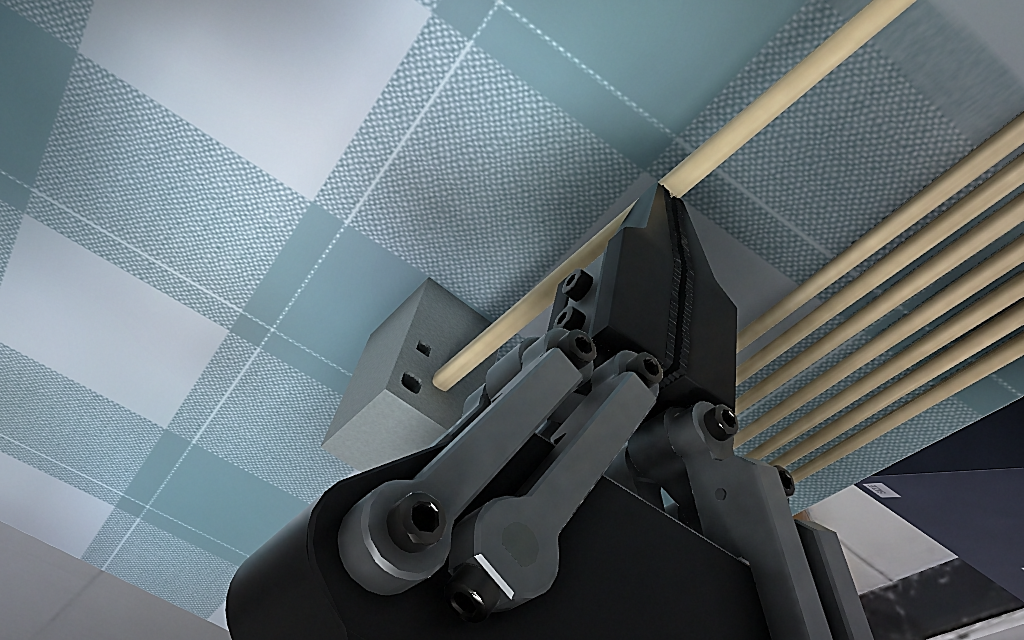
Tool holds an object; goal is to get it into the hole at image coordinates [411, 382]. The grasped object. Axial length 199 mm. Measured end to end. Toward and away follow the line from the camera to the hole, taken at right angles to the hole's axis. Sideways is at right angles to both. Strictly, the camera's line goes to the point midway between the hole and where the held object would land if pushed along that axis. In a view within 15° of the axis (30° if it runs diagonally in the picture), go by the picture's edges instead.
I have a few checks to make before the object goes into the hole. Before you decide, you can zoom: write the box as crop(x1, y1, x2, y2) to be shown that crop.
crop(370, 310, 540, 480)
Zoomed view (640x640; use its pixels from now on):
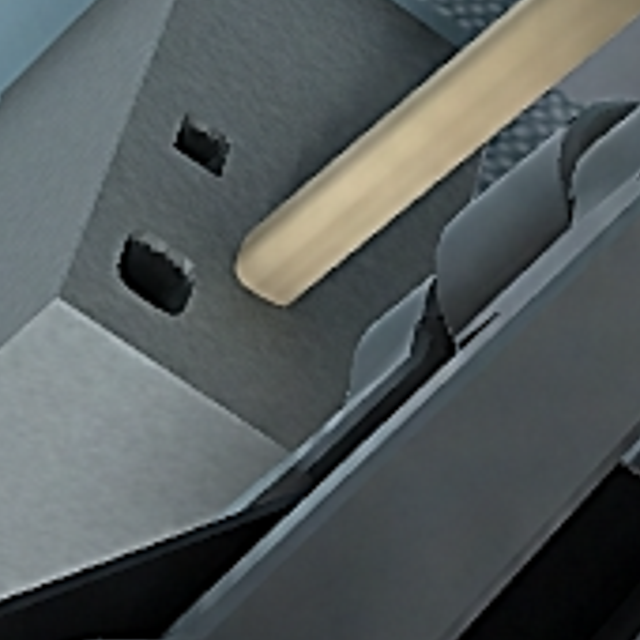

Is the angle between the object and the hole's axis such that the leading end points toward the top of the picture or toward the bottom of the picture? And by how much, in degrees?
0 degrees

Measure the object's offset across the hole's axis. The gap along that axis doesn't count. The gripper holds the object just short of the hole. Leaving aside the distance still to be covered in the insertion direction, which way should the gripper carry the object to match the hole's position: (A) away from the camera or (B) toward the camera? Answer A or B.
B

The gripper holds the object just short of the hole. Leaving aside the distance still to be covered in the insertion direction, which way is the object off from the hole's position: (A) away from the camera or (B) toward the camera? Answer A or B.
A

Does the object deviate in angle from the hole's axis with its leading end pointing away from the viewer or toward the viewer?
Away

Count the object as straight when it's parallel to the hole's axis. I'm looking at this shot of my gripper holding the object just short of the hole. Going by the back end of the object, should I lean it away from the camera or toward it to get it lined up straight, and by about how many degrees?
Away from the camera, 7°

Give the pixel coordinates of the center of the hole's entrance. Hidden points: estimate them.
[157, 271]

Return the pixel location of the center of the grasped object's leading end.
[265, 271]

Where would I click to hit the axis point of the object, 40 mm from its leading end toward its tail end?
[557, 26]

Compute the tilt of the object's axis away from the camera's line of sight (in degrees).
42 degrees

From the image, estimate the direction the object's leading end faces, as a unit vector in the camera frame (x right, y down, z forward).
[-0.57, 0.48, 0.66]

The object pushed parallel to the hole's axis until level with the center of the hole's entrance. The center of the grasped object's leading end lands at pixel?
[255, 279]
